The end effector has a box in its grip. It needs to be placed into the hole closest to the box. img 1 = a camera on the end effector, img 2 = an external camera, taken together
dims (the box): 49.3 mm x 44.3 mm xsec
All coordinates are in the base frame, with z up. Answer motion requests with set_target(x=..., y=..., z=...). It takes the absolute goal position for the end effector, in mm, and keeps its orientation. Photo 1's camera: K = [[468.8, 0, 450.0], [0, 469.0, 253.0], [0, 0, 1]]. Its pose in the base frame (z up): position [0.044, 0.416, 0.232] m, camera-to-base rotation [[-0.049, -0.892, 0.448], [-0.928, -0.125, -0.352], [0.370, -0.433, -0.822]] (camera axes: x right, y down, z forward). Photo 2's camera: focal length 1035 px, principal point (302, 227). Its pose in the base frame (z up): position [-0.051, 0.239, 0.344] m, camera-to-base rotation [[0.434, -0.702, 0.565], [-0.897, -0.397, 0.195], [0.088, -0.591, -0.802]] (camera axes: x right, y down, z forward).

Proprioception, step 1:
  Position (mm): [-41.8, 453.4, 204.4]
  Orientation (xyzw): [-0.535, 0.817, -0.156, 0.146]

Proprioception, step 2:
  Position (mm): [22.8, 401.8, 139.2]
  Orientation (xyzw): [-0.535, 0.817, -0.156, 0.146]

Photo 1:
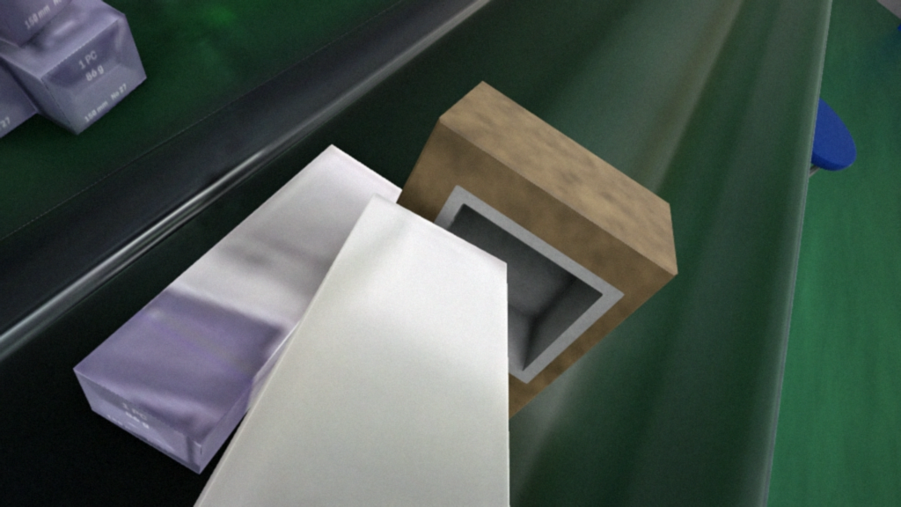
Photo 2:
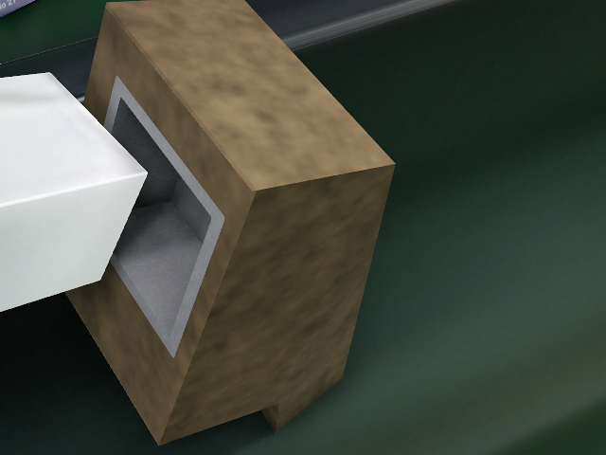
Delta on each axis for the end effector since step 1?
[64.6, -51.6, -65.2]
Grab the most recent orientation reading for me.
[-0.535, 0.817, -0.156, 0.146]
